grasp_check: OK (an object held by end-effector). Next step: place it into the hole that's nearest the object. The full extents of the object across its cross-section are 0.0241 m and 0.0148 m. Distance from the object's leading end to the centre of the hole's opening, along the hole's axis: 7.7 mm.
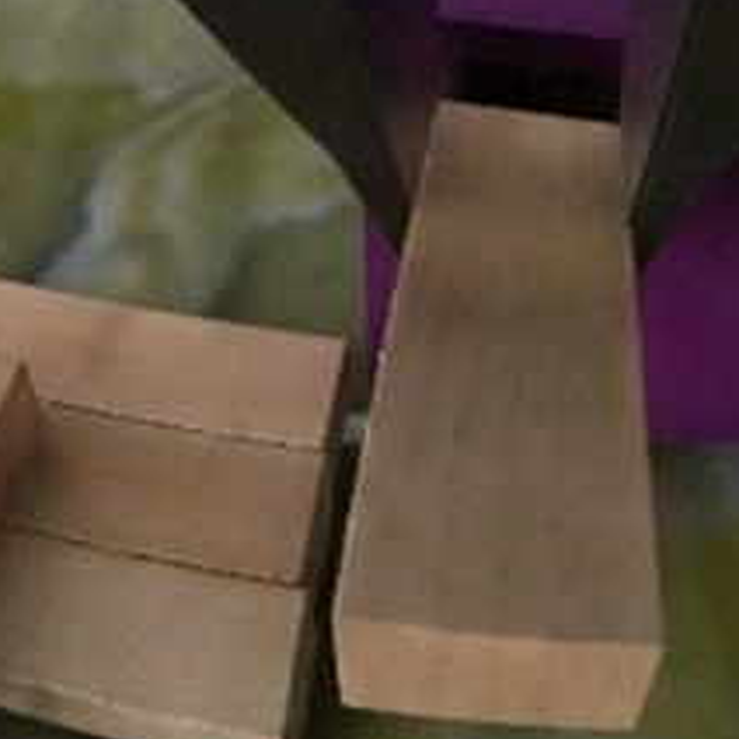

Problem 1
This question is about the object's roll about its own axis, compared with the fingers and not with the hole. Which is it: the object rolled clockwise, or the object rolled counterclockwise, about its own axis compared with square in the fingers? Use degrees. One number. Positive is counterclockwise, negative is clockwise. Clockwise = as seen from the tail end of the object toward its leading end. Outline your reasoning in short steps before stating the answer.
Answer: Across its leading end, its midline runs from (436, 147) to (617, 172)
Square in the fingers, that would run from (435, 155) to (618, 164)
So it's rolled about 6° clockwise
Final answer: -6
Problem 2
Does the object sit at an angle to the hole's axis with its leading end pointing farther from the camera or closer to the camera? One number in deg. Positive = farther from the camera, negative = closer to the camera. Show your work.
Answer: If it were straight, the object would be seen about 37° from end-on
It's seen about 33° from end-on
Its tail end leans 37 - 33 = 4° closer to the camera, so its leading end points farther from the camera
Final answer: 4
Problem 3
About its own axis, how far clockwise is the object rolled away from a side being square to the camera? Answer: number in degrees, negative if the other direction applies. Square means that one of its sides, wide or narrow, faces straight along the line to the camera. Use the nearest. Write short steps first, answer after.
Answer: Across its leading end, its midline runs from (436, 147) to (617, 172)
Square to the camera, that would run from (435, 151) to (617, 168)
So it's rolled about 2° clockwise
Final answer: 2
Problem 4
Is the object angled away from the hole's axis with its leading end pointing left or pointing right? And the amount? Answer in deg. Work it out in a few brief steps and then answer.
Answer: Leading end at (526, 160)
50 mm back along its center line: (504, 452)
If it were straight, that would be at (501, 474)
The difference has a component of 2.3 px right
At about 10.71 px/mm, that's 2.3 / 10.71 = 0.2 mm
Its tail end leans asin(0.2 / 50) = 0° that way
Final answer: 0°
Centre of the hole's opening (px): (546, 125)
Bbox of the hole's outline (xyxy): [445, 58, 653, 185]
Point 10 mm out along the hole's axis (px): (542, 169)
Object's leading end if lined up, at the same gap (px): (543, 158)
